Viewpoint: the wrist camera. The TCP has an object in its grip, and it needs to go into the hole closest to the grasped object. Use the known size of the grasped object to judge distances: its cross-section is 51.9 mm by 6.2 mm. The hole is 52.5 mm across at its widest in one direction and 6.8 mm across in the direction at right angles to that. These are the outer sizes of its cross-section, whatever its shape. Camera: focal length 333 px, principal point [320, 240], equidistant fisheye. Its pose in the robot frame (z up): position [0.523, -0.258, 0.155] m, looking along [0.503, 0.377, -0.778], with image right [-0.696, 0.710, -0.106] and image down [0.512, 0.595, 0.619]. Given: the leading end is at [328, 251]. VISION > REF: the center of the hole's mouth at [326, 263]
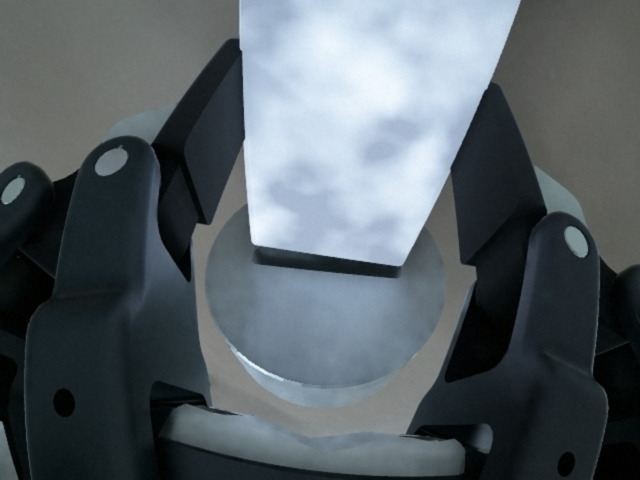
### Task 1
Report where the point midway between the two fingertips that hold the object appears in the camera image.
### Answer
[361, 78]

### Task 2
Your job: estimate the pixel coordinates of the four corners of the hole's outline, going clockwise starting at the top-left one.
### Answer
[254, 247], [401, 262], [401, 279], [250, 263]

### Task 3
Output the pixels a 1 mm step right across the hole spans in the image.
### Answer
2.9

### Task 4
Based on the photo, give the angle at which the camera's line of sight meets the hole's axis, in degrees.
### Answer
33°

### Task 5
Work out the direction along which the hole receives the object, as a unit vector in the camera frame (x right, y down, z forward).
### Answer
[-0.01, 0.60, 0.80]

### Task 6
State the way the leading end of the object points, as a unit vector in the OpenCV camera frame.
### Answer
[-0.10, 0.61, 0.79]

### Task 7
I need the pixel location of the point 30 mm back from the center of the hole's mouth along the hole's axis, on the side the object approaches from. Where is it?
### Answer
[329, 204]

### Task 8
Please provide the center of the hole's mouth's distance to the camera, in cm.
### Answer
11.5 cm

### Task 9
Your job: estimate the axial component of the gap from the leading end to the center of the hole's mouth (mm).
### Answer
5 mm

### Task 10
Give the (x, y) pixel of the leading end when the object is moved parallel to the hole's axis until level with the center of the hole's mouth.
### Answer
[327, 258]

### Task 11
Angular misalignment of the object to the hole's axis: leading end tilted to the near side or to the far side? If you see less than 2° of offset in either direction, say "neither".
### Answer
neither

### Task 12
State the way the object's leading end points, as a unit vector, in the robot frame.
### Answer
[0.78, 0.58, -0.23]

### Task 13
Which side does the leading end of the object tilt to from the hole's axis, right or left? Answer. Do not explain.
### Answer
left

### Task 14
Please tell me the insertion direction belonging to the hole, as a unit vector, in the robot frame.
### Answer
[0.72, 0.65, -0.26]

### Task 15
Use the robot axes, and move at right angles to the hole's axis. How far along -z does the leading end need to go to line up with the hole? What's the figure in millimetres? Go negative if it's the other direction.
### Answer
-2

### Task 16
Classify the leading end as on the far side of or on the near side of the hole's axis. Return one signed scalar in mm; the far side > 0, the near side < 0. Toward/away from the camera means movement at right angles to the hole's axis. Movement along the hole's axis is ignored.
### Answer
2

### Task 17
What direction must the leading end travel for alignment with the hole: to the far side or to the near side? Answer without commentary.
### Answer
near side

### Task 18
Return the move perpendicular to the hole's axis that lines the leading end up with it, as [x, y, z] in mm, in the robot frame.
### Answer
[0.5, 0.2, 1.9]
